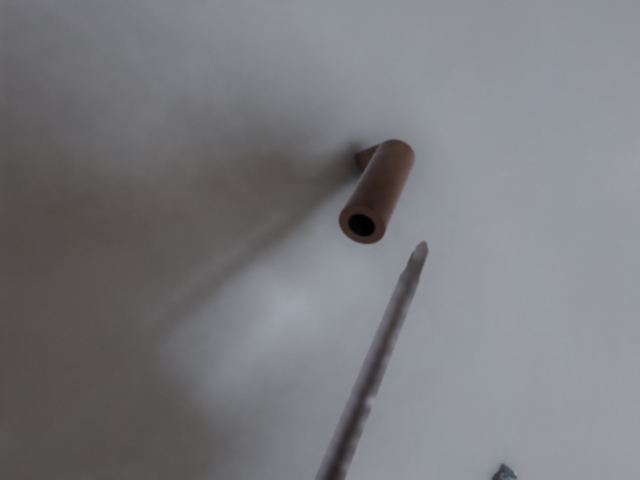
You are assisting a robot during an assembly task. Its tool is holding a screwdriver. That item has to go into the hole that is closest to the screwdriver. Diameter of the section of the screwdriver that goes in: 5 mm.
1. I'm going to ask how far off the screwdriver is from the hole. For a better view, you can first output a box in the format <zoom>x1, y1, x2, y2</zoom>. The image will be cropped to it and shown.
<zoom>310, 140, 560, 390</zoom>
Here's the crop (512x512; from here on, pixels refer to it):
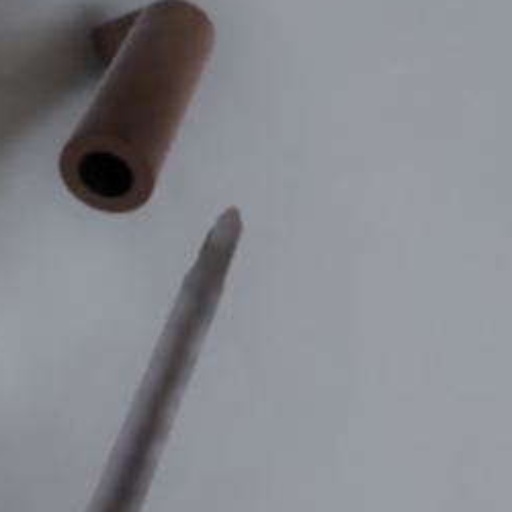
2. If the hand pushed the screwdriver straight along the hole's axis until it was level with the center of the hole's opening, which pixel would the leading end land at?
(237, 199)
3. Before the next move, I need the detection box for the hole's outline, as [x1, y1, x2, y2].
[78, 152, 132, 196]
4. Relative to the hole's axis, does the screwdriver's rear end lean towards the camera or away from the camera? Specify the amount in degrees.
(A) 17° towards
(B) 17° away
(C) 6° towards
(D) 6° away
D
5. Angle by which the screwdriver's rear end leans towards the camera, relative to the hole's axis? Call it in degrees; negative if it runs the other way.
-6
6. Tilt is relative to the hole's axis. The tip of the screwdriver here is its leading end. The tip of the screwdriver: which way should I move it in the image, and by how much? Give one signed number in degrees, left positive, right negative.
3°
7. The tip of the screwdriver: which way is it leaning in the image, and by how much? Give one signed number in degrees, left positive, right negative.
-3°
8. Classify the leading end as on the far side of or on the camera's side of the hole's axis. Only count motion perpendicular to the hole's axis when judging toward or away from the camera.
camera's side
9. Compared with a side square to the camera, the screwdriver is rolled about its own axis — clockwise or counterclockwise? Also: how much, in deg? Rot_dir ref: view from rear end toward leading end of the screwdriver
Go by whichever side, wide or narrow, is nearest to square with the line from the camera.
8° clockwise
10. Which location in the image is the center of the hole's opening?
(105, 174)
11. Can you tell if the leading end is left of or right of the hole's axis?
right
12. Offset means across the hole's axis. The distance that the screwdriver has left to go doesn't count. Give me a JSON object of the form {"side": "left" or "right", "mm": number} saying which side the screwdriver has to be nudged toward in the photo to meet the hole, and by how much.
{"side": "left", "mm": 18}
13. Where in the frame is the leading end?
(234, 208)
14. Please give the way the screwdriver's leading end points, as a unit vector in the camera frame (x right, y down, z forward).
[0.42, -0.67, 0.61]
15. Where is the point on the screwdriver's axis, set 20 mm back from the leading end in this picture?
(188, 322)
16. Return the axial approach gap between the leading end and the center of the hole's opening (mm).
2
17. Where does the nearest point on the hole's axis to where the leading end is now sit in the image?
(100, 183)
